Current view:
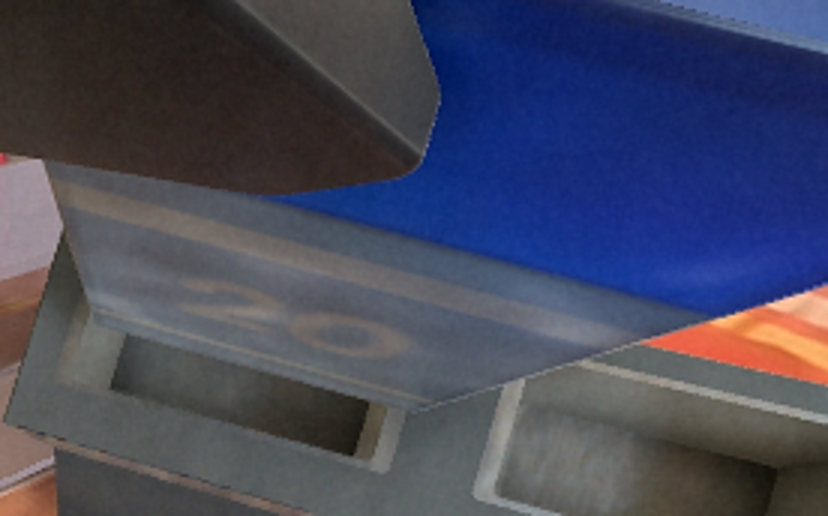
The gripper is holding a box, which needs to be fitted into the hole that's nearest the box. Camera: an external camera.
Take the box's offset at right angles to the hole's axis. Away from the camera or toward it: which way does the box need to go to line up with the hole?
toward
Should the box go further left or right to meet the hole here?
left
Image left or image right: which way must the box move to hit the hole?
Image left
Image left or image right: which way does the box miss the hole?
Image right
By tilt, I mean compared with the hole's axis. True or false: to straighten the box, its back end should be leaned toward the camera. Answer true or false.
false
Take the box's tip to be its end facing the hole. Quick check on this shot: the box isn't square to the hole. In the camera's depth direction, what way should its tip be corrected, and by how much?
Toward the camera, 3.5°
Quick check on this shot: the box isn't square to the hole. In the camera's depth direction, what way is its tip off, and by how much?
Away from the camera, 3.5°
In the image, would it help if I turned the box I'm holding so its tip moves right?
Yes
